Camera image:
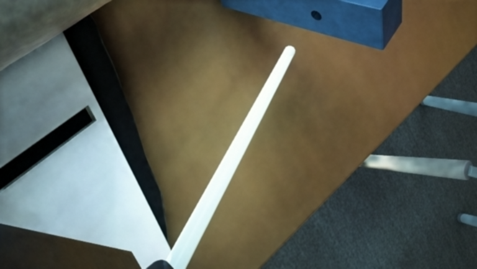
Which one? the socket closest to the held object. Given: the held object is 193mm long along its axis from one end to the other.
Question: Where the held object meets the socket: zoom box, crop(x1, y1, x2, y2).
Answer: crop(220, 0, 350, 130)
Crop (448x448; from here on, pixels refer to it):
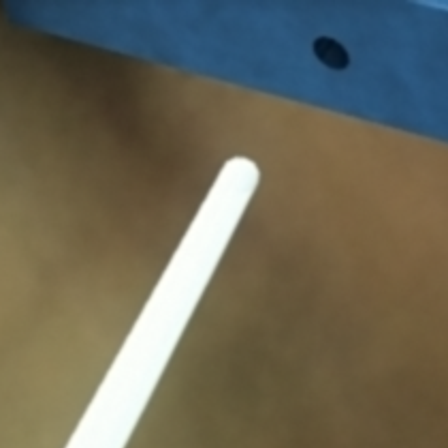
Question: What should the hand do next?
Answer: Tilt the held object's rear end 4° left and 33° away from the camera, pivoting on its leading end. Then guide it straight in.
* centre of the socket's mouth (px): [331, 53]
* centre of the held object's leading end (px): [240, 175]
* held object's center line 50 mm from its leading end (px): [164, 318]
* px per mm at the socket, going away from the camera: 4.0
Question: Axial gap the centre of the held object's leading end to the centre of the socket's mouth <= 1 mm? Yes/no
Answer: no
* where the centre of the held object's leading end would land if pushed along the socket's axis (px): [332, 55]
